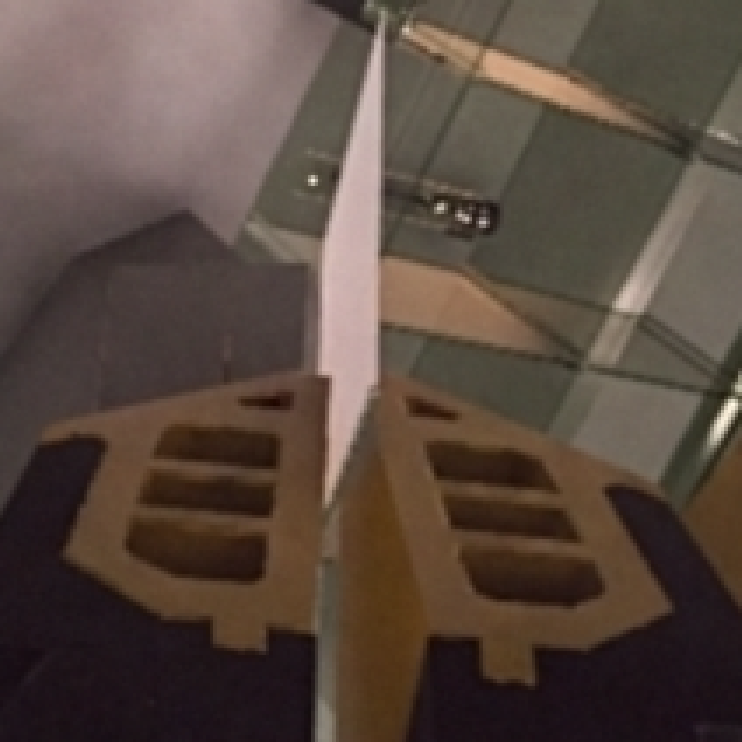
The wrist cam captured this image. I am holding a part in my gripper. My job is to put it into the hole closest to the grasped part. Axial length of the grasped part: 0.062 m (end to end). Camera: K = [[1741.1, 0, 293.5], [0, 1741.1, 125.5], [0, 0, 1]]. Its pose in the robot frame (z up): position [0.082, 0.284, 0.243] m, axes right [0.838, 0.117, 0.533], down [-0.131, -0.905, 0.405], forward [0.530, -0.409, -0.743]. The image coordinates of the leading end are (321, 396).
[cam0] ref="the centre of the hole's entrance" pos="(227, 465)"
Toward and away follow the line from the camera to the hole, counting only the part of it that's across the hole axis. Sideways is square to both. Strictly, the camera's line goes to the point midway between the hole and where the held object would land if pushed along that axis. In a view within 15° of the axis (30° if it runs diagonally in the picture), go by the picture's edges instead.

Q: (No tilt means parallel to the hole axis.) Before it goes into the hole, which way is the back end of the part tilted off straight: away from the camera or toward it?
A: The back end is tilted 7° toward the camera.
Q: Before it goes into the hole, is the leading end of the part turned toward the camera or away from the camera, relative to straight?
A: away
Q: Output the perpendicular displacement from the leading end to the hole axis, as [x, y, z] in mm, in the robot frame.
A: [-12.3, -2.5, -11.4]
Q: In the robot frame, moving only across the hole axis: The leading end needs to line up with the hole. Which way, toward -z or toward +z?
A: -z
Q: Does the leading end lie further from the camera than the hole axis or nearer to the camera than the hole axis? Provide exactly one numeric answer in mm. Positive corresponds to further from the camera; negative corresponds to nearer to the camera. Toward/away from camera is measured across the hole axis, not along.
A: -8.1
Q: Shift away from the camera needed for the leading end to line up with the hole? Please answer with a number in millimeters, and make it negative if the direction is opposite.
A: 8.1
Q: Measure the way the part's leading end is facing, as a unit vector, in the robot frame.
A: [0.34, -0.78, -0.52]
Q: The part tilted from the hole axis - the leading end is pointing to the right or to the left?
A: left
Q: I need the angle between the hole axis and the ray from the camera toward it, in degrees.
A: 21°
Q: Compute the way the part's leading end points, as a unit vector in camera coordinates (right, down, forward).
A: [-0.08, 0.45, 0.89]
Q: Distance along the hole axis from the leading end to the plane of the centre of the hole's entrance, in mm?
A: 30.4 mm
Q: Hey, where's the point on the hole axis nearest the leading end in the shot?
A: (188, 386)
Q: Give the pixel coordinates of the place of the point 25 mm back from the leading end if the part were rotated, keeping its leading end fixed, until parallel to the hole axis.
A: (295, 315)
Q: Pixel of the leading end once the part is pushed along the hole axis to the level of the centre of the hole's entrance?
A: (346, 475)
